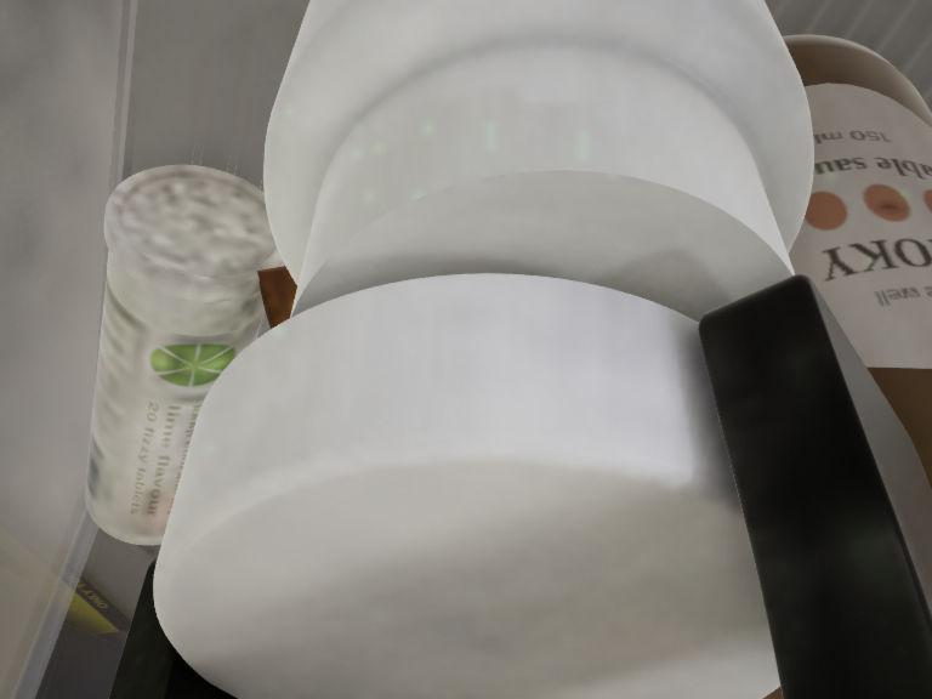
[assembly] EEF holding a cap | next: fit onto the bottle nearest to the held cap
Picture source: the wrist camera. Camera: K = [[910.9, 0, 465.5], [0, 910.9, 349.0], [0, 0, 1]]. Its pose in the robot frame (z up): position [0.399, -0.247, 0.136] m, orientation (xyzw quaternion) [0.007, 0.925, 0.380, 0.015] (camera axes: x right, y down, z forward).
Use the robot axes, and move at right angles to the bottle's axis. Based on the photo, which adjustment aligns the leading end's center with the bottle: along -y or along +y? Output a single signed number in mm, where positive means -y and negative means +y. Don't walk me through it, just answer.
7
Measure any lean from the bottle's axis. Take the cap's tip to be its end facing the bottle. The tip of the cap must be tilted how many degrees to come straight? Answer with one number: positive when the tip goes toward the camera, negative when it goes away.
-2.5°
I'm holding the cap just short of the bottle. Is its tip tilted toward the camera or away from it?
Toward the camera.
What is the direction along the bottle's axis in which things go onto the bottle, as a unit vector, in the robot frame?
[0.00, 0.00, -1.00]
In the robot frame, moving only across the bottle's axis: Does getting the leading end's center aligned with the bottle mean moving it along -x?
Yes
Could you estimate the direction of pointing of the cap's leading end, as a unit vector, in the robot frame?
[0.00, -0.04, -1.00]
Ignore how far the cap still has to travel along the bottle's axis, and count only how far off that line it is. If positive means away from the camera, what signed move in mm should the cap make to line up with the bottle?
-7 mm
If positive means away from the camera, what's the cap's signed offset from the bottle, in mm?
+7 mm
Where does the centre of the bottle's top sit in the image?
[544, 390]
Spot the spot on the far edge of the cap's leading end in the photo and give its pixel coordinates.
[499, 621]
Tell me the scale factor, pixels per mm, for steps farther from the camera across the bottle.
8.7
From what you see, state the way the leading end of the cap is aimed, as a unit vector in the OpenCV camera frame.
[0.02, -0.73, 0.68]
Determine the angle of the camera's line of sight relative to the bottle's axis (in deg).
47.3
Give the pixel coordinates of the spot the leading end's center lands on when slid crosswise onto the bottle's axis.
[546, 431]
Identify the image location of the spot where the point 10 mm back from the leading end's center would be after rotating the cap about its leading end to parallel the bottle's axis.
[490, 597]
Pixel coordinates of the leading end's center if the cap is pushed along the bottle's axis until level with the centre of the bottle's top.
[490, 445]
